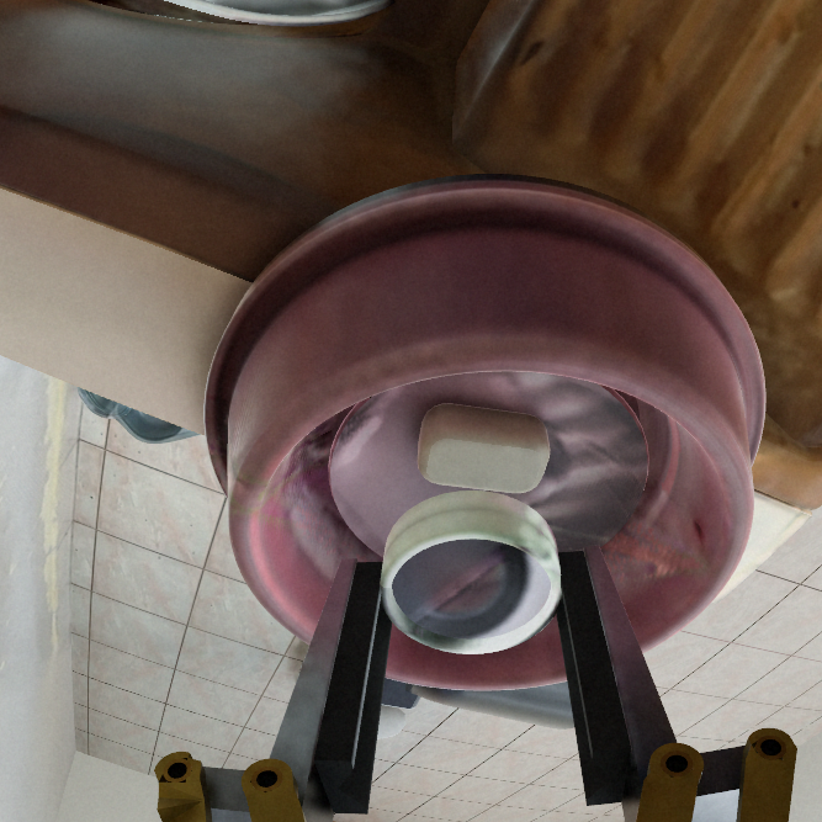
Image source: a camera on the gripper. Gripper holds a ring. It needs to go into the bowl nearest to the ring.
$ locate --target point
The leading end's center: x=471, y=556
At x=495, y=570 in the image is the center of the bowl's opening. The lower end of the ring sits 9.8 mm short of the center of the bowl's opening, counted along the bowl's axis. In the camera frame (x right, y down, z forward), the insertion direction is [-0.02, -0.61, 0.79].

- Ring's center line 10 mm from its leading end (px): x=471, y=581
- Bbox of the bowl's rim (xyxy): [255, 372, 726, 685]
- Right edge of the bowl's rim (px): x=725, y=552
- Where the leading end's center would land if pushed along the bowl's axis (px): x=470, y=530
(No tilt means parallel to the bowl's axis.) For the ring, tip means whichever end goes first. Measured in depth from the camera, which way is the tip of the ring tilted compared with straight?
Away from the camera
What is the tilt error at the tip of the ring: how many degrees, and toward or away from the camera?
7° away from the camera
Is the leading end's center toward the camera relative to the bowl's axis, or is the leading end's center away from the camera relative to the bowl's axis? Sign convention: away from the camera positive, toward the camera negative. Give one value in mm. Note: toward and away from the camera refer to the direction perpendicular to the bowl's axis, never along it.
-19.1
